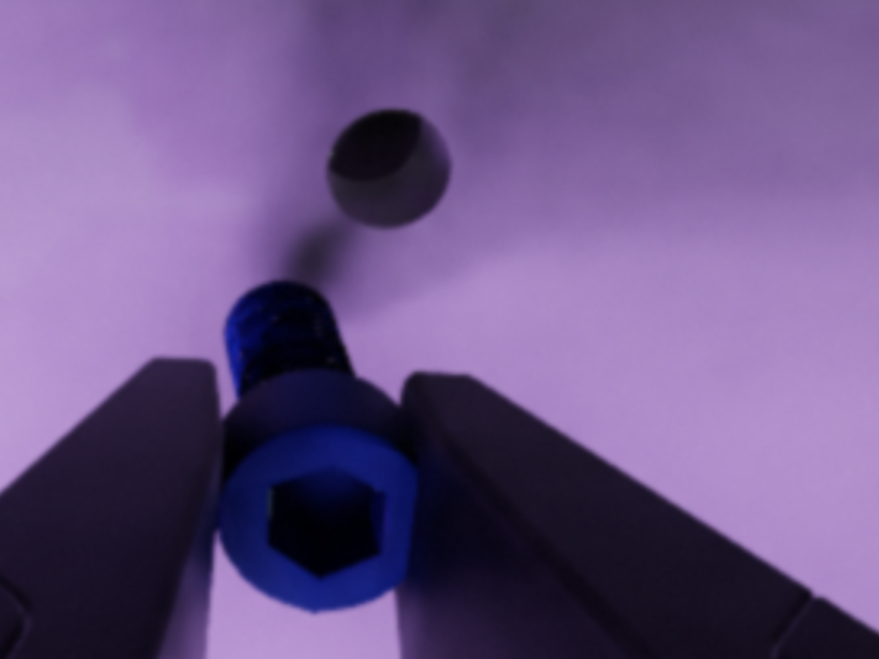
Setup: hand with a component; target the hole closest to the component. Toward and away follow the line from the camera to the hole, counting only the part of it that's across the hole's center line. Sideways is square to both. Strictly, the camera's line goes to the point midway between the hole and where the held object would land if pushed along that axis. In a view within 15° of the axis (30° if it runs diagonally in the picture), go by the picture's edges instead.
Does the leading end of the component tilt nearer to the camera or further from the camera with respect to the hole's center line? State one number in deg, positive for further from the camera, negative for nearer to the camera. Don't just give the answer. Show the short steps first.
Leading end at [280, 329]
20 mm back along its center line: [297, 455]
If it were straight, that would be at [305, 433]
The difference has a component of 18.4 px further from the camera
At about 14.65 px/mm, that's 18.4 / 14.65 = 1.3 mm
Its rear end leans asin(1.3 / 20) = 4° that way, so its leading end points nearer to the camera
So: -4
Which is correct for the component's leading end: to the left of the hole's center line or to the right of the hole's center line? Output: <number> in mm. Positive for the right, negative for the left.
-11.8
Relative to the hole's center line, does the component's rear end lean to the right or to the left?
left
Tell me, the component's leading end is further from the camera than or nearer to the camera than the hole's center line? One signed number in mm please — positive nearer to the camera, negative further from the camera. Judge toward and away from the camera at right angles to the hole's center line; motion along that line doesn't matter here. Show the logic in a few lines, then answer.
Leading end at [280, 329], hole at [389, 169]
Gap along the axis ≈ 5.2 mm
Pushed straight in, it lands at [274, 307]
Its miss has a component of 86.5 px further from the camera
Scale that way ≈ 12.54 px/mm
Offset = 86.5 / 12.54 = 6.9 mm
So: -6.9
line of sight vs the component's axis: 24°
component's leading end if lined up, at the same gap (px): [399, 186]
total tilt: 5°
